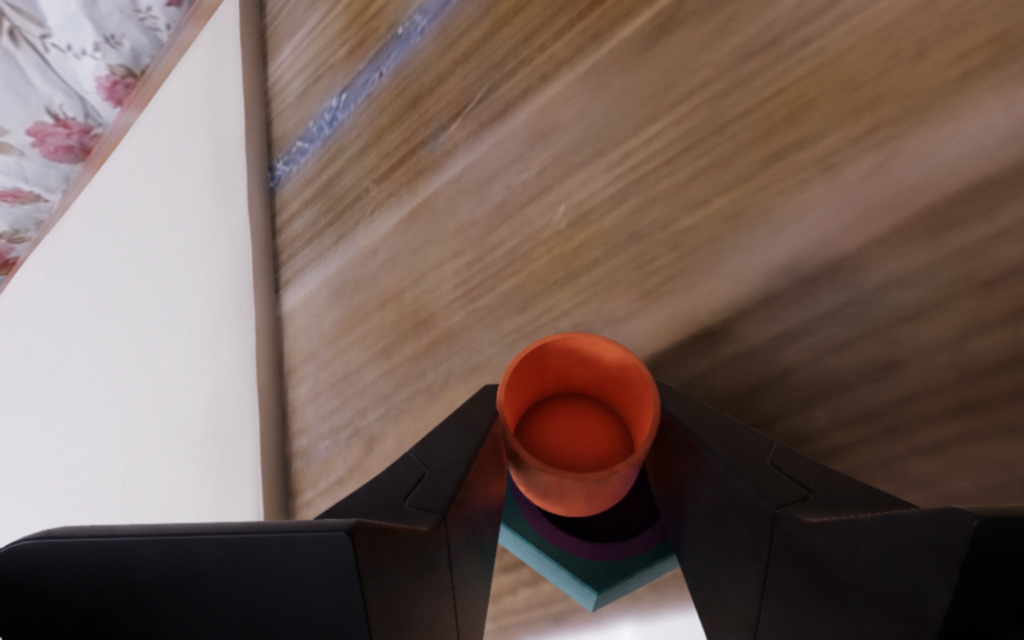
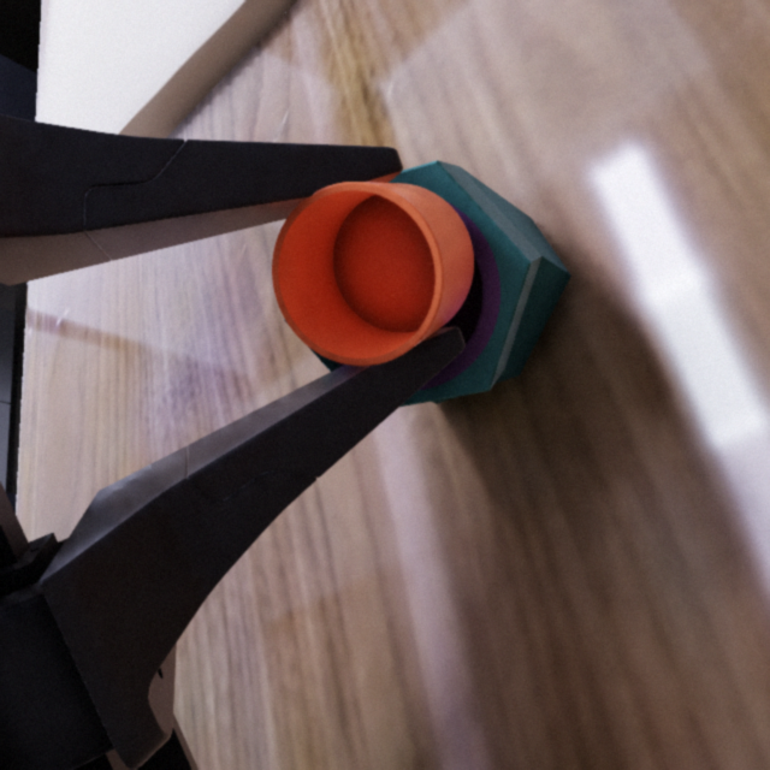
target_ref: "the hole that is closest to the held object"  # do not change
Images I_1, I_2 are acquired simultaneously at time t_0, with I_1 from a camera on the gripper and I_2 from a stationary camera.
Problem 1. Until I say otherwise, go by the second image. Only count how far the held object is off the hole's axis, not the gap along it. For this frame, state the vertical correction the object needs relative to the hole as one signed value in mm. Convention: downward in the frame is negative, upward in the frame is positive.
-5.5 mm
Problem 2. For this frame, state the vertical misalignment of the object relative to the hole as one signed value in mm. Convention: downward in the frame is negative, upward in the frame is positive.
+5.5 mm
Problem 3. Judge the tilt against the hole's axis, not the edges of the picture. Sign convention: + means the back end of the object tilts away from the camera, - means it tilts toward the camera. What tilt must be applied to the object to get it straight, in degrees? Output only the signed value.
-2
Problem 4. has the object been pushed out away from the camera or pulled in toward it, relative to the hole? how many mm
pulled in toward the camera, 2.5 mm
